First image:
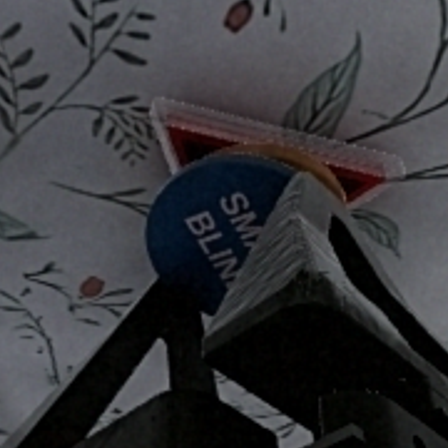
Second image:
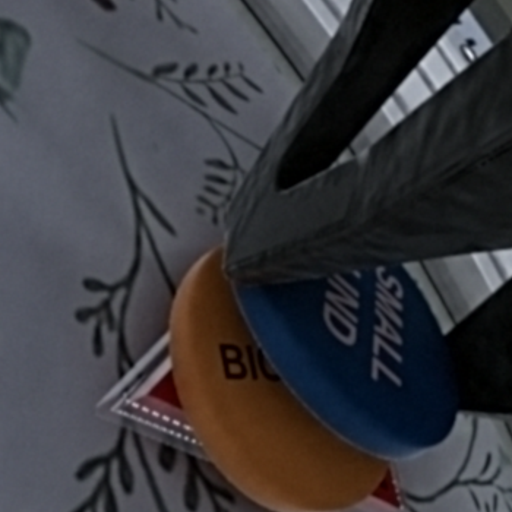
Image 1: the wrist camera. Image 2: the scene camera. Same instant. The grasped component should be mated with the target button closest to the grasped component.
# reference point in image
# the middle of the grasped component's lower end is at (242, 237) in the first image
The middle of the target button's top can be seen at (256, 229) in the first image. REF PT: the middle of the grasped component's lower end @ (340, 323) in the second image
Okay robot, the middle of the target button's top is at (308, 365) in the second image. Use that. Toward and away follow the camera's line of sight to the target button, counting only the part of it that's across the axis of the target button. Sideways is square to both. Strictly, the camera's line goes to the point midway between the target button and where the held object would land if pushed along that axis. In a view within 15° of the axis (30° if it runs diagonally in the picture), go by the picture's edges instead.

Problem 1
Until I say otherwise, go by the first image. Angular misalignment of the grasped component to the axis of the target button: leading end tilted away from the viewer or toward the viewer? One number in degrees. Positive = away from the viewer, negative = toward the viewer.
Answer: +9

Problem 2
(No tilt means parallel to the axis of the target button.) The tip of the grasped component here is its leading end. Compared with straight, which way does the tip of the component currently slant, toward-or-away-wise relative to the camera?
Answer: Away from the camera

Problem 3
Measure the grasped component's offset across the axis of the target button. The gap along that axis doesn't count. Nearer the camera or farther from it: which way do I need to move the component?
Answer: Farther from it.

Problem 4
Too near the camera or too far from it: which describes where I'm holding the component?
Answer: Too near the camera.
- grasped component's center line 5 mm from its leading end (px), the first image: (239, 248)
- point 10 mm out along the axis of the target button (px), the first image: (257, 255)
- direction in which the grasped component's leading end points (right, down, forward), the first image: [0.18, -0.56, 0.81]
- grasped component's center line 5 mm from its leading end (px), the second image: (363, 307)
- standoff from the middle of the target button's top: 7 mm
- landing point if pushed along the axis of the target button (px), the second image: (310, 337)
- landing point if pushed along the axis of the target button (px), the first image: (242, 218)

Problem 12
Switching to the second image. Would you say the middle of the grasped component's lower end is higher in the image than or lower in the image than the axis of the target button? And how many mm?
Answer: higher, 4 mm

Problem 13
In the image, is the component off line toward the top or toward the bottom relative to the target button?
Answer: Toward the top

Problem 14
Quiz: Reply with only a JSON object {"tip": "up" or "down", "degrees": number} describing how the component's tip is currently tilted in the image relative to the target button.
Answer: {"tip": "down", "degrees": 9}

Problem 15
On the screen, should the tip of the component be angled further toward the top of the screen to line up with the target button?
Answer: Yes
